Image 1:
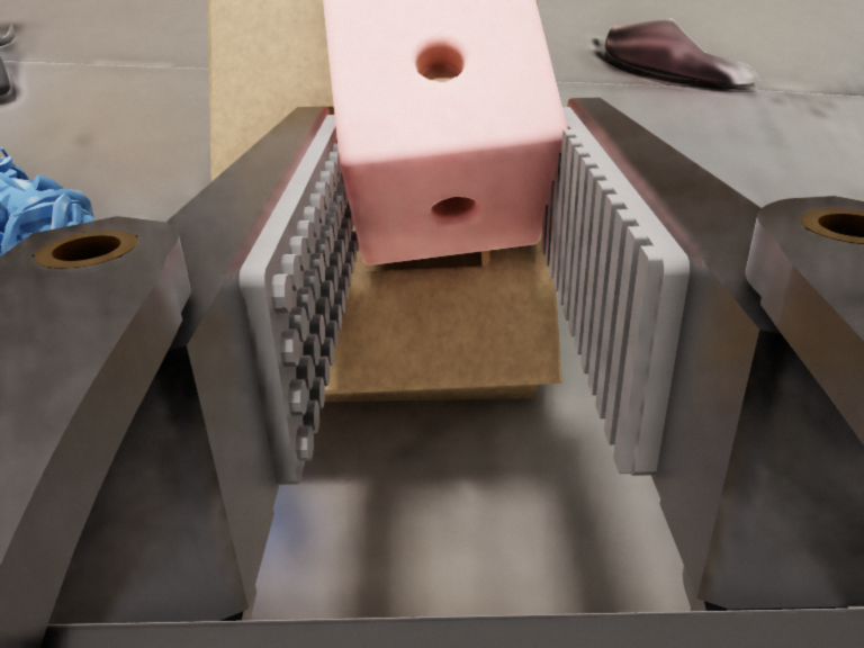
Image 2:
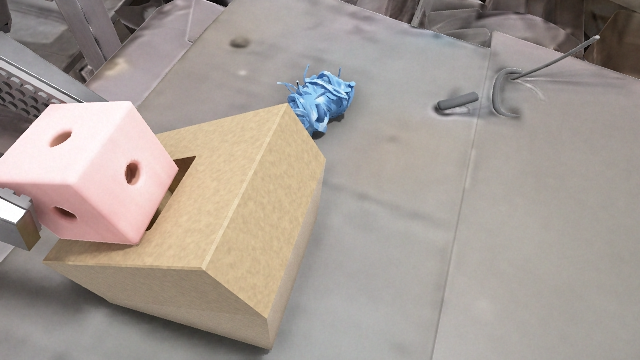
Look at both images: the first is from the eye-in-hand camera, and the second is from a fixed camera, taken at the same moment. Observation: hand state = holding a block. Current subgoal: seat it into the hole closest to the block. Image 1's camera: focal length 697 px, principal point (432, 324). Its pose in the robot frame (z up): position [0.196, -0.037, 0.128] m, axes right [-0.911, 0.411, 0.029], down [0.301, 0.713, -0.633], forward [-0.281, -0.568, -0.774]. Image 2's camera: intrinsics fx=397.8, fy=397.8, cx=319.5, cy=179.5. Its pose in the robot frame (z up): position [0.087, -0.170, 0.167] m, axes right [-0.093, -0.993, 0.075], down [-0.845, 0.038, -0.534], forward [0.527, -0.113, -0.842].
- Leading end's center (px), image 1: (440, 181)
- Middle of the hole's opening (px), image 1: (400, 185)
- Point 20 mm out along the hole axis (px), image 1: (394, 147)
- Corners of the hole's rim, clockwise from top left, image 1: (312, 107), (481, 99), (490, 265), (318, 273)
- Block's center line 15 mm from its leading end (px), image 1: (440, 126)
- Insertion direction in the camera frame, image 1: [0.00, 0.09, 1.00]
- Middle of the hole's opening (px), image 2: (145, 193)
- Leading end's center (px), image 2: (122, 203)
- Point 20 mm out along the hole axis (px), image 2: (97, 153)
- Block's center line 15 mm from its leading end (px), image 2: (93, 172)
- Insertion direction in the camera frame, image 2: [0.46, 0.64, 0.62]
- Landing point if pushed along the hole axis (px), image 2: (132, 210)
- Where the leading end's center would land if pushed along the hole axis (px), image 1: (439, 188)
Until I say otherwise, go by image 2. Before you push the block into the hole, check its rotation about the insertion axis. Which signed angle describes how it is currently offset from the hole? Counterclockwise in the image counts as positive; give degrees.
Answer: +5°
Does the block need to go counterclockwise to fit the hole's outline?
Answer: No
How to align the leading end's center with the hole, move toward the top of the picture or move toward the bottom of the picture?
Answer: Up
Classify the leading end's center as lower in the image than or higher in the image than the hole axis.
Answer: Lower
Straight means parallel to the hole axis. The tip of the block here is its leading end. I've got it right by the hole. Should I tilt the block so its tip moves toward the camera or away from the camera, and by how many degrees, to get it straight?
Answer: Tip toward the camera, 15°
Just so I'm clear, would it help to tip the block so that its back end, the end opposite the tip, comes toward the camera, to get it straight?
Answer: No
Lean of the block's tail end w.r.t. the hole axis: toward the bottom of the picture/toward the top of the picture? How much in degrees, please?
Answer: 6° up
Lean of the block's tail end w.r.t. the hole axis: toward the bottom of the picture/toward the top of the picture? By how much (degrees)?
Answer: 6° up
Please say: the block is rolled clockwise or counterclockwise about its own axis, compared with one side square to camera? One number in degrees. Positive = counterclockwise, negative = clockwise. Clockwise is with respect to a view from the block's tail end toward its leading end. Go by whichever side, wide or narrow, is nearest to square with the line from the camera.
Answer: 31
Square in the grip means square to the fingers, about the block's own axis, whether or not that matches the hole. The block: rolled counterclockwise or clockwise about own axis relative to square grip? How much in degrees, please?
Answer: 7° counterclockwise
